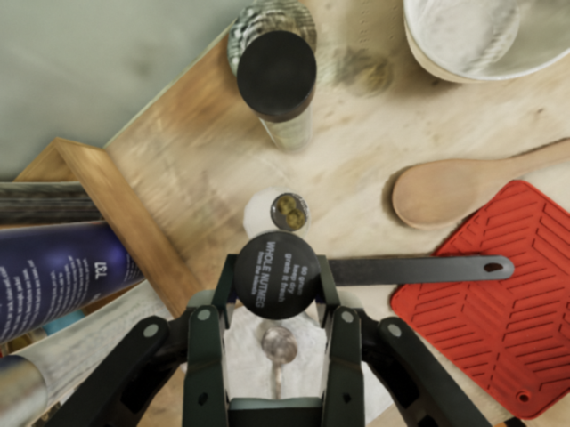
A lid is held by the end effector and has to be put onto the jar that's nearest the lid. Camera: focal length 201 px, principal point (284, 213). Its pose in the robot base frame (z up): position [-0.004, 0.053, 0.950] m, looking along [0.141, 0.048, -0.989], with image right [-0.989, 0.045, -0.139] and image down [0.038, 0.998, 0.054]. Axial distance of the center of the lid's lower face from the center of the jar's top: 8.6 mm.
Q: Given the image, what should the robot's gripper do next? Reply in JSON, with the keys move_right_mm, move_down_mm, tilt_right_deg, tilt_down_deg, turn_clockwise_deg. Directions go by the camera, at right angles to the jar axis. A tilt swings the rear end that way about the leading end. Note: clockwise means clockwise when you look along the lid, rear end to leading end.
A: {"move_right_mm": -2.5, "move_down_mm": -29.9, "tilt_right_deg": -12, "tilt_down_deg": 2, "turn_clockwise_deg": 0}
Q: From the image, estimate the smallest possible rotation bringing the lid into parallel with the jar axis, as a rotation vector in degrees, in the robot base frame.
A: [-1, 12, 0]
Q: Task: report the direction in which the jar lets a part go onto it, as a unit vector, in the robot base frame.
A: [0.00, 0.00, -1.00]
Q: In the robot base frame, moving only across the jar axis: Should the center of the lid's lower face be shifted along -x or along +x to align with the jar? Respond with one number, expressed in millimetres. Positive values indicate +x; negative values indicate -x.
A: 1.1
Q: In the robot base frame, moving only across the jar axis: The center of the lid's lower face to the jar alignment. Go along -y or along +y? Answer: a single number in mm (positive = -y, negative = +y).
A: 30.0
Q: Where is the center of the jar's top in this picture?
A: (275, 220)
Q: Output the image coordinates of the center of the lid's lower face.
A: (276, 269)
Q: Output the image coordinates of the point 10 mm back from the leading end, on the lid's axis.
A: (277, 274)
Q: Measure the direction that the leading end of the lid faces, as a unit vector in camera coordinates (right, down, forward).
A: [-0.07, -0.02, 1.00]
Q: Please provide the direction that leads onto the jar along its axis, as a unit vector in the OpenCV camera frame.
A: [0.14, -0.05, 0.99]
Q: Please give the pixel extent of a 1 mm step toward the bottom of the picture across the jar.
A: 1.5
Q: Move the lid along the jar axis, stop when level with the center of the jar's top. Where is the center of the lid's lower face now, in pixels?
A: (279, 264)
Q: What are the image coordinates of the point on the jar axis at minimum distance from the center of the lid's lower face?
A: (272, 221)
